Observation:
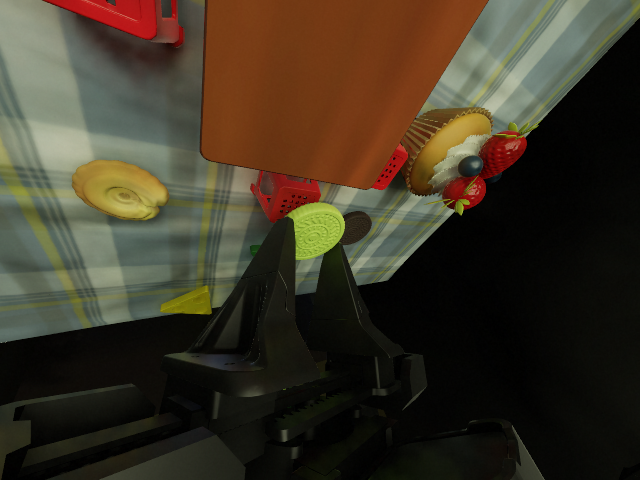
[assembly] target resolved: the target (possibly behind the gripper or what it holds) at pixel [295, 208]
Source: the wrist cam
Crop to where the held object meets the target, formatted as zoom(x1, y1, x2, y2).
zoom(230, 170, 350, 290)
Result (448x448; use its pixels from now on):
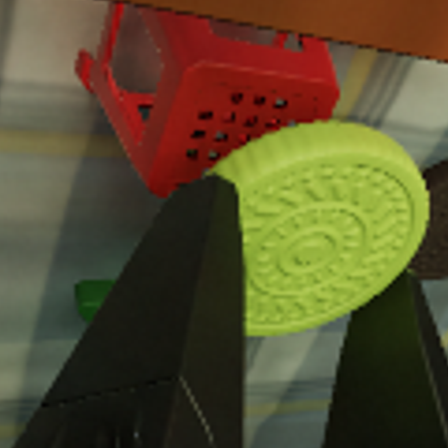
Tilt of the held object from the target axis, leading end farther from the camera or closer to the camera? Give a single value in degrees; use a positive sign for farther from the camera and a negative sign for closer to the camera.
-1
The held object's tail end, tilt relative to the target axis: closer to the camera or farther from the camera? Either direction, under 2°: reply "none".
none
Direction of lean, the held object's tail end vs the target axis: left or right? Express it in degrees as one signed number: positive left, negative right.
-1
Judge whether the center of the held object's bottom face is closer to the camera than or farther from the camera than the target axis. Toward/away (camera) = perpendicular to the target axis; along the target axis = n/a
farther
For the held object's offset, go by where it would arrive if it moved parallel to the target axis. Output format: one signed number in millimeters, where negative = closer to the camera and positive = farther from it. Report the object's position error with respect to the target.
10.7
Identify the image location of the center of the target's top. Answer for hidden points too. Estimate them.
(244, 141)
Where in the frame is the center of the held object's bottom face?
(295, 222)
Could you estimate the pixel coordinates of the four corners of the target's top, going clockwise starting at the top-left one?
(186, 56), (349, 83), (289, 208), (140, 199)
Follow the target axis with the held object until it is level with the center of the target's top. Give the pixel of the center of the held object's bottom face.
(275, 177)
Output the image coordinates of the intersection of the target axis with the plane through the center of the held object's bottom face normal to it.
(264, 188)
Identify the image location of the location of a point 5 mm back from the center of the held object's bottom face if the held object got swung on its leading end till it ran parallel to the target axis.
(304, 243)
